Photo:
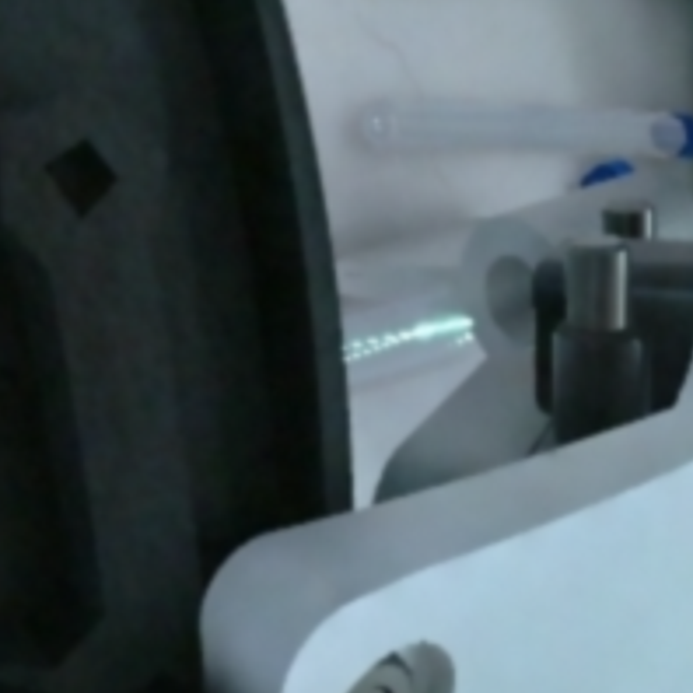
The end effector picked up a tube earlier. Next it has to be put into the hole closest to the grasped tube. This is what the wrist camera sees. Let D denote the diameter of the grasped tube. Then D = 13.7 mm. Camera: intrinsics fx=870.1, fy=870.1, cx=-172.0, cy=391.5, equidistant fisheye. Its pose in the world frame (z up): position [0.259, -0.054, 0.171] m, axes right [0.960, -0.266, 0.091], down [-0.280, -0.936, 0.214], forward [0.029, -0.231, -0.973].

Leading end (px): [448, 324]
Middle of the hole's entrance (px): [514, 298]
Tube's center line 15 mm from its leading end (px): [380, 343]
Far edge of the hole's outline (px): [488, 309]
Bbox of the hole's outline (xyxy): [484, 255, 546, 341]
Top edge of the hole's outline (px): [499, 256]
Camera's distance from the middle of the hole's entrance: 17.2 cm
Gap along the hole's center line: 19.8 mm
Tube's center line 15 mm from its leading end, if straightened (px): [386, 347]
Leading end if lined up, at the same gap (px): [444, 325]
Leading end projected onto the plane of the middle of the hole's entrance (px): [518, 296]
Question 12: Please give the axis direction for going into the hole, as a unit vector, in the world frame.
[1.00, 0.00, 0.00]
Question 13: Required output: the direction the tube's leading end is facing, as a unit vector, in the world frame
[0.99, -0.02, 0.11]
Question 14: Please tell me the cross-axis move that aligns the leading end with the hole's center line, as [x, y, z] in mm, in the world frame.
[0.0, -0.5, -1.0]
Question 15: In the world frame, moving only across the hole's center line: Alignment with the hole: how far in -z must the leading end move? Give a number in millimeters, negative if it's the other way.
+1.0
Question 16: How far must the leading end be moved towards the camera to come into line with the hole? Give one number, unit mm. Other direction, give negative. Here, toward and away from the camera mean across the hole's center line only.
-1.1
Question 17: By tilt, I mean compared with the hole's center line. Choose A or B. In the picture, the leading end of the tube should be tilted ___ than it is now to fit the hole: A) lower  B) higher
B
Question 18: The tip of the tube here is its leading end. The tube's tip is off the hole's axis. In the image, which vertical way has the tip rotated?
Down
